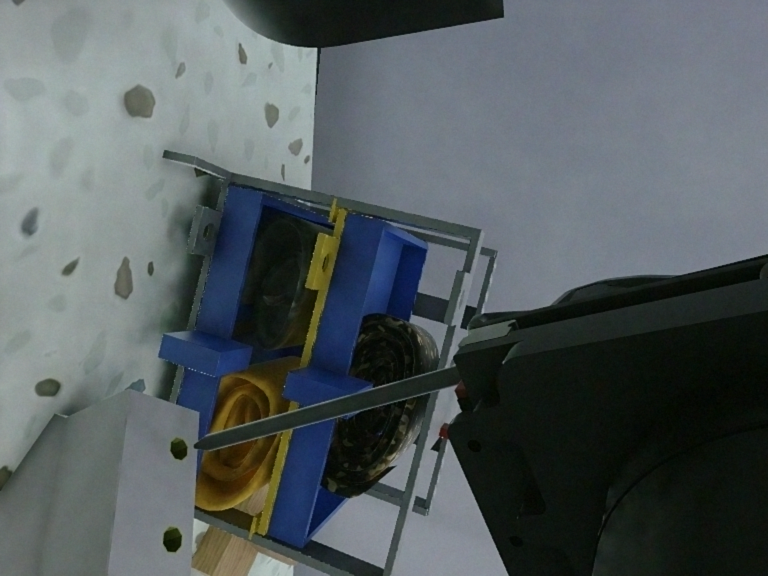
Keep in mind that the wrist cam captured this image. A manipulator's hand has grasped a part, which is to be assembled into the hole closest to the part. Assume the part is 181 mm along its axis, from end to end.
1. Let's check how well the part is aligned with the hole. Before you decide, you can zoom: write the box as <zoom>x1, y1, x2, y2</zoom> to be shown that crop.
<zoom>140, 380, 250, 490</zoom>
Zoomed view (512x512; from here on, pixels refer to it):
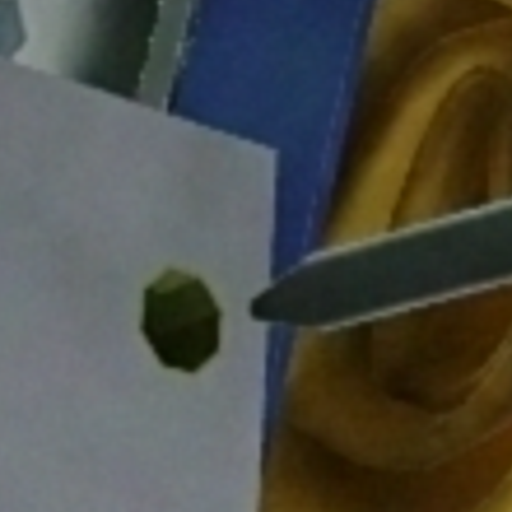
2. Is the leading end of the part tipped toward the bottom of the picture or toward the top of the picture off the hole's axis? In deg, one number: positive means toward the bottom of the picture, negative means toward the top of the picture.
-4
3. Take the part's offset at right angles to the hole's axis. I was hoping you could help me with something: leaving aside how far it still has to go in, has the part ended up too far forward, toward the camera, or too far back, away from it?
forward
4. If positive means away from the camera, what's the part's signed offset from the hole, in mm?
-3.5 mm
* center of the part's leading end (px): (255, 309)
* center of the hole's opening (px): (181, 320)
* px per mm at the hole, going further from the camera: 8.6
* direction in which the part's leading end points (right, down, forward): [-0.87, 0.31, 0.38]
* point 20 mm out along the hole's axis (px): (345, 257)
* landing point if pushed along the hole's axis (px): (158, 347)
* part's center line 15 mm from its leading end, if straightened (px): (383, 260)
